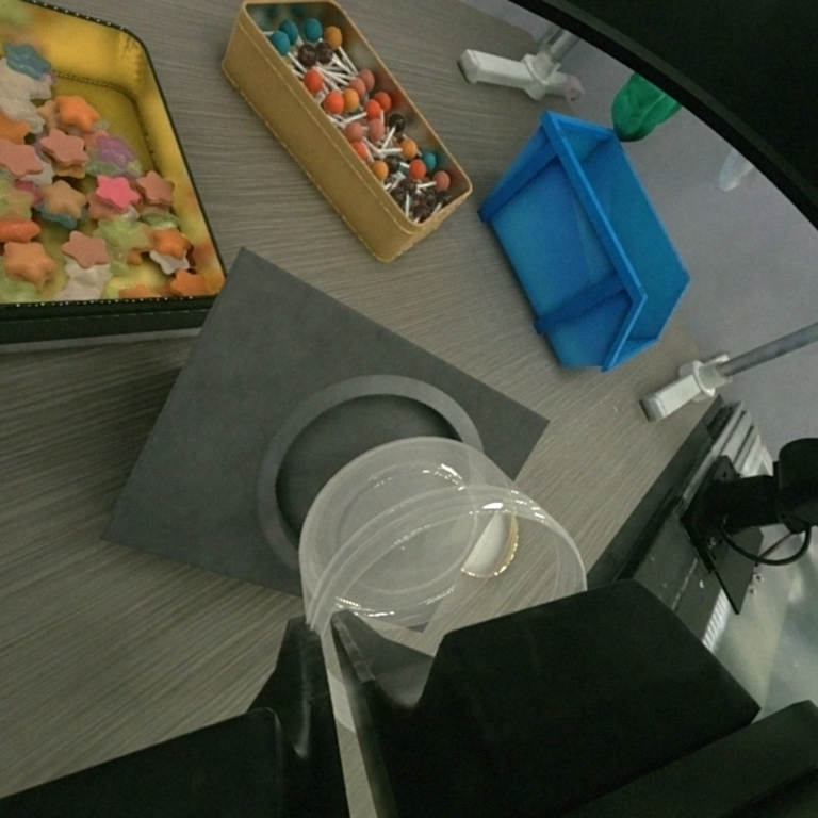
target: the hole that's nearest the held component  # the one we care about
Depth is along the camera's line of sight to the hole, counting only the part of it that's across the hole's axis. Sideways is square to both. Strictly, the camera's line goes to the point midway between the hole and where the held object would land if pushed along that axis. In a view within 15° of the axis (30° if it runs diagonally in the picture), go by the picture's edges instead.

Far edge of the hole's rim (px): (413, 563)

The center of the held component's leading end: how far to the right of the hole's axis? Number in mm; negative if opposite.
4.1

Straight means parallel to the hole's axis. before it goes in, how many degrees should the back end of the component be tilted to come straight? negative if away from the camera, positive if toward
+5°
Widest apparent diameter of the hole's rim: 201 px
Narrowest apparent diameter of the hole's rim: 176 px

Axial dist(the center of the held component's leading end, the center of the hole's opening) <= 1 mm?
No
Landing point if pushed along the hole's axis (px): (394, 502)

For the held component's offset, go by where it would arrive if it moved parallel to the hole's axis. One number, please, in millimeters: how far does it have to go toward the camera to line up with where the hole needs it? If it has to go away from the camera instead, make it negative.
+9.2 mm

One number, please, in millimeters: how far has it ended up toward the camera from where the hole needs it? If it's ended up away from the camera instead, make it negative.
-9.2 mm
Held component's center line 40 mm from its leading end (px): (446, 605)
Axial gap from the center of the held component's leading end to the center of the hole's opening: 21.8 mm
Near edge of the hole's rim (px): (335, 404)
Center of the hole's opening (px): (377, 490)
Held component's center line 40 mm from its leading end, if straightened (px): (443, 598)
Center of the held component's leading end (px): (408, 529)
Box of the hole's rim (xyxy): [275, 394, 469, 576]
